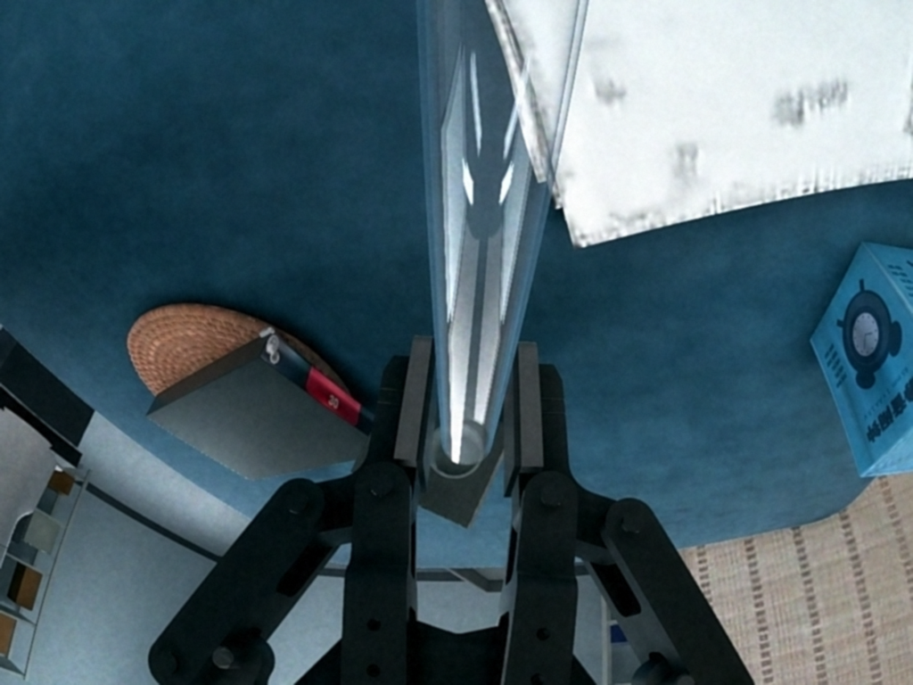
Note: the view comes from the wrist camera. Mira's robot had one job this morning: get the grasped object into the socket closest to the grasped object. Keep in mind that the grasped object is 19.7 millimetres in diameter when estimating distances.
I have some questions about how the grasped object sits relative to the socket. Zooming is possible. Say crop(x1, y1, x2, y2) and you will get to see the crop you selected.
crop(400, 330, 560, 490)
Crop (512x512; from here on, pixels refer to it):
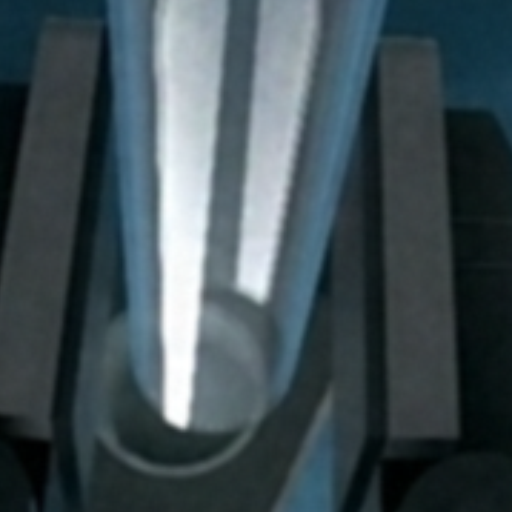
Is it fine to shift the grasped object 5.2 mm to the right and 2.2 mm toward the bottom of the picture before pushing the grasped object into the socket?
Not yet. That move goes the wrong way. Tilt the grasped object's tail end 4 degrees to the left and 7 degrees toward the bottom of the picture, pivoting on its leading end. Shift the grasped object 5.2 mm to the left and 2.2 mm toward the bottom of the picture. Then push it straight in.
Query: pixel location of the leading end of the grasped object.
(213, 356)
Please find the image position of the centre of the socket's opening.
(175, 385)
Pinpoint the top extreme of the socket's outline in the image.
(175, 304)
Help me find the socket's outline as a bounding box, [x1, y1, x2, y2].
[93, 305, 257, 466]
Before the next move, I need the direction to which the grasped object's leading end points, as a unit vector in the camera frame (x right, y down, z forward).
[-0.01, 0.49, 0.87]
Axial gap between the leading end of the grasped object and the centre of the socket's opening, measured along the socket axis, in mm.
Hard to tell when looking along the axis: roughly 0 to 16 mm. A look from the side would settle it.
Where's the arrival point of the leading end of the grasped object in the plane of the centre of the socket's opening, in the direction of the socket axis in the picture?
(216, 368)
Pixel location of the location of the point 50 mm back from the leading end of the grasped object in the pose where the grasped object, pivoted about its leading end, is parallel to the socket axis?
(188, 254)
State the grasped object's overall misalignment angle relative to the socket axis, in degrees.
8 degrees
